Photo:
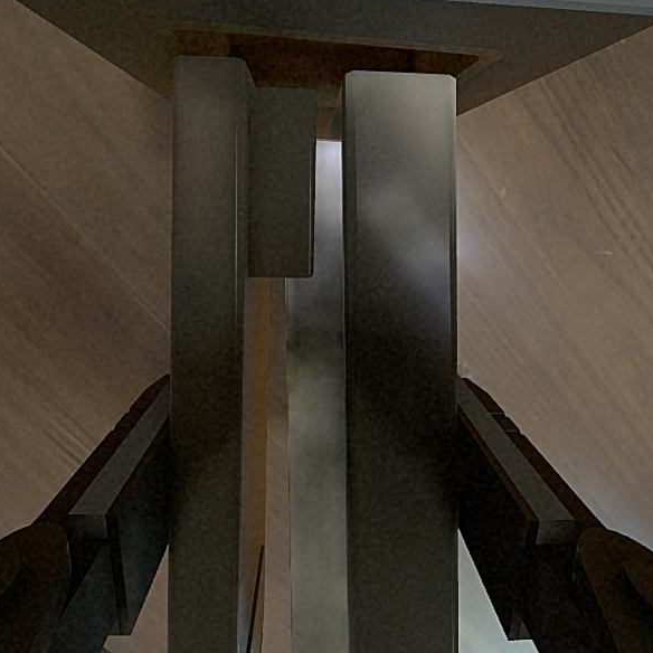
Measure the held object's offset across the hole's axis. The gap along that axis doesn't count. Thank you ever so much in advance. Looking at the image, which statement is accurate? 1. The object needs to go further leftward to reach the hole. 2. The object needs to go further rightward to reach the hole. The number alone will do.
2

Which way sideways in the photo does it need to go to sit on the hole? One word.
right

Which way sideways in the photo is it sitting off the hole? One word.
left

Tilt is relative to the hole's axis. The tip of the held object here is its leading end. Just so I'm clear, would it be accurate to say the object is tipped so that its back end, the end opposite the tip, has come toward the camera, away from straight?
Yes

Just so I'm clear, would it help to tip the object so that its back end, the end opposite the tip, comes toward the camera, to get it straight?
No
